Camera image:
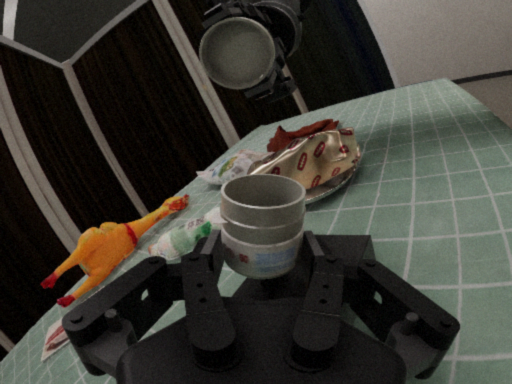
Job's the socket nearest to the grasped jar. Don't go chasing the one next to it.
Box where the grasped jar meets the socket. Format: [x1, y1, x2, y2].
[110, 140, 350, 380]
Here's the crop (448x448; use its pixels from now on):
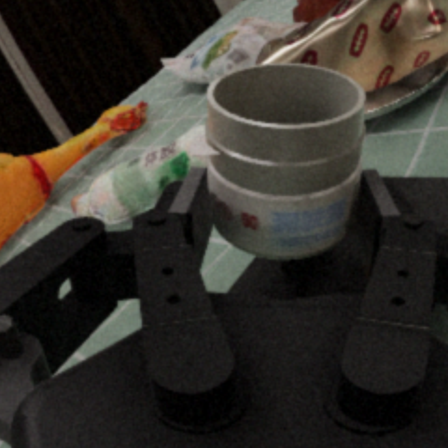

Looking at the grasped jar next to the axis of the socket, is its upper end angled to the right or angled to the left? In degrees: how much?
right, 24°

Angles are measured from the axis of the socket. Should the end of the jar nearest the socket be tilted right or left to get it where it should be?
right

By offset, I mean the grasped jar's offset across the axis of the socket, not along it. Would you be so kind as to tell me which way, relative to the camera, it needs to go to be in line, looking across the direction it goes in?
Toward the camera

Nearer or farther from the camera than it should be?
farther

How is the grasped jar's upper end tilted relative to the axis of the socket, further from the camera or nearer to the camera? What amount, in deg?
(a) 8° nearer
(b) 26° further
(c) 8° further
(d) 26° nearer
a

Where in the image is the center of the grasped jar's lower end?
(282, 215)

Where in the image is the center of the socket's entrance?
(346, 246)

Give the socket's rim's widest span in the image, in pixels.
143 px

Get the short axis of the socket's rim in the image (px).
93 px

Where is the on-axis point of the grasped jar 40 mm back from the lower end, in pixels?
(285, 108)

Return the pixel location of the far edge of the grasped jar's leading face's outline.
(268, 177)

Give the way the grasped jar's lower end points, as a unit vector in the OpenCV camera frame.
[-0.01, 0.91, 0.41]

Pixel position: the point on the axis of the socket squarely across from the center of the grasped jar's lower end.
(324, 202)

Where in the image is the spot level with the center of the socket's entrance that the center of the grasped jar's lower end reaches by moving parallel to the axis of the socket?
(307, 257)
